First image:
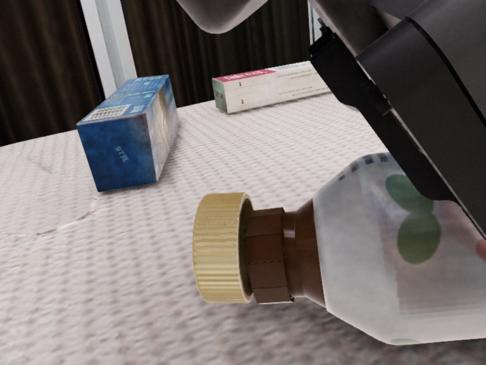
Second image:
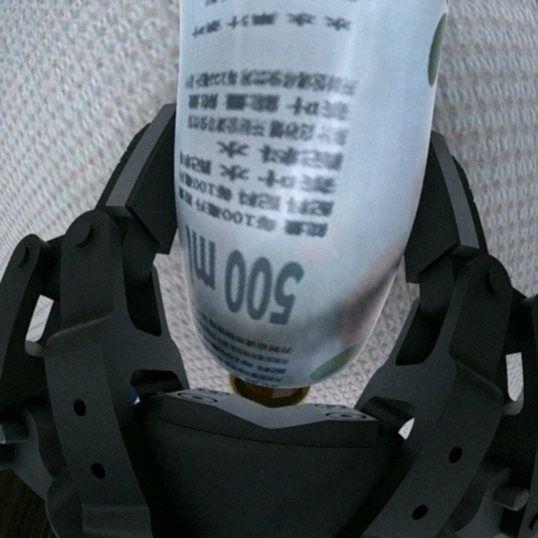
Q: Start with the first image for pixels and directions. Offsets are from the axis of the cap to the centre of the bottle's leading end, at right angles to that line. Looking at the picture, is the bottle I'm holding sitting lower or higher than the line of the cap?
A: lower
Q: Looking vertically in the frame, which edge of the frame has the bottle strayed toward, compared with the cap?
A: The bottom edge
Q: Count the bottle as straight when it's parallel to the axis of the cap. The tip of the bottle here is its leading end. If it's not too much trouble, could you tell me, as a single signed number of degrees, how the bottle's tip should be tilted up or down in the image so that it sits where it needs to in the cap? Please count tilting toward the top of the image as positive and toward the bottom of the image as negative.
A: +4°
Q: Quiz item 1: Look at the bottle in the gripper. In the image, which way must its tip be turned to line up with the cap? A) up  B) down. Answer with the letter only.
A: A
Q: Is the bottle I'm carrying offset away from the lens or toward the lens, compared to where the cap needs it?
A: It's offset away from the lens.
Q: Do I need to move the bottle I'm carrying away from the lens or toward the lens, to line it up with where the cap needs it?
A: I need to move it toward the lens.
